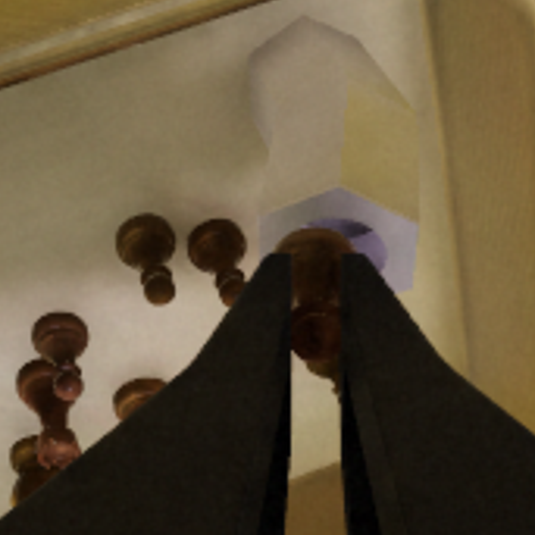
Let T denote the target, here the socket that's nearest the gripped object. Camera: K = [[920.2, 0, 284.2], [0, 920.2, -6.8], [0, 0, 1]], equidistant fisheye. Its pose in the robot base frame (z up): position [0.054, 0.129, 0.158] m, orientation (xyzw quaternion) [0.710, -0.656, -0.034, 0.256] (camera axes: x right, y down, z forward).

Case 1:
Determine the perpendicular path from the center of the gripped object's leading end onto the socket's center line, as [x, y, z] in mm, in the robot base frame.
[-7.5, -3.8, 0.7]
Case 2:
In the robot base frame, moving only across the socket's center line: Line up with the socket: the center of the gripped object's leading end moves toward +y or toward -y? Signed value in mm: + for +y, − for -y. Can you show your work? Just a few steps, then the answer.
Move to the right ≈ 3.1 mm, along [0.08, -0.92, 0.38]
Move further from the camera ≈ 7.8 mm, along [-0.99, -0.12, -0.06]
y: 3.1 × -0.92 + 7.8 × -0.12 = -3.8 mm
=> -3.8
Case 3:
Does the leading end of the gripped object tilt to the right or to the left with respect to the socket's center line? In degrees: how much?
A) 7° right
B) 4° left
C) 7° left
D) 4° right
B
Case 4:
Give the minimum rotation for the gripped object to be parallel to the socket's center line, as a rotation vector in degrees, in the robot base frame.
[-2, -12, 4]
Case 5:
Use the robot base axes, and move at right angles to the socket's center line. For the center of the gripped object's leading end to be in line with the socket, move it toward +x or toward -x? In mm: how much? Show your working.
Move to the right ≈ 3.1 mm, along [0.08, -0.92, 0.38]
Move further from the camera ≈ 7.8 mm, along [-0.99, -0.12, -0.06]
x: 3.1 × 0.08 + 7.8 × -0.99 = -7.5 mm
=> 7.5 mm -x
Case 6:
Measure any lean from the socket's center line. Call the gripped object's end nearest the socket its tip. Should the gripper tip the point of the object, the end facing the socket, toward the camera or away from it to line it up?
Toward the camera
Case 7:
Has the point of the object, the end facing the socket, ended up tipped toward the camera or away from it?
Away from it
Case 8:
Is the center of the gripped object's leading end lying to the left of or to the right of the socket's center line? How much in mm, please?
3.1 mm left
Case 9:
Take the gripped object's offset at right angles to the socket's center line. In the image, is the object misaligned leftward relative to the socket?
Yes
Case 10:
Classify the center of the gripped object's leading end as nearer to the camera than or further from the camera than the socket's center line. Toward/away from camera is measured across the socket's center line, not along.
nearer
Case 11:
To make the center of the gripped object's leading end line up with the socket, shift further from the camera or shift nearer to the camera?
further
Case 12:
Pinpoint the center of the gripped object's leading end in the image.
[314, 264]
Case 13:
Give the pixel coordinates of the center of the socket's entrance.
[336, 254]
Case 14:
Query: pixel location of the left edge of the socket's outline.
[287, 249]
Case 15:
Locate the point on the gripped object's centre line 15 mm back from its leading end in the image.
[314, 327]
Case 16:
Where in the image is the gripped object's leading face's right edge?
[361, 267]
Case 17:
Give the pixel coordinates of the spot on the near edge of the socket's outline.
[340, 218]
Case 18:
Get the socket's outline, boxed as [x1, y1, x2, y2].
[287, 218, 386, 288]
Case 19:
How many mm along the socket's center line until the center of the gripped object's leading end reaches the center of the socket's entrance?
10.5 mm
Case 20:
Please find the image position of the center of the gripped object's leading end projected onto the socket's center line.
[332, 303]
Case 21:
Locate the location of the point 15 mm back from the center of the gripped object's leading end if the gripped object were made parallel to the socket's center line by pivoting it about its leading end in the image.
[305, 344]
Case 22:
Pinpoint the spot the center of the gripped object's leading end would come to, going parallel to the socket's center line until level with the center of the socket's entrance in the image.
[320, 216]
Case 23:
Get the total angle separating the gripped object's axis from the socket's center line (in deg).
13
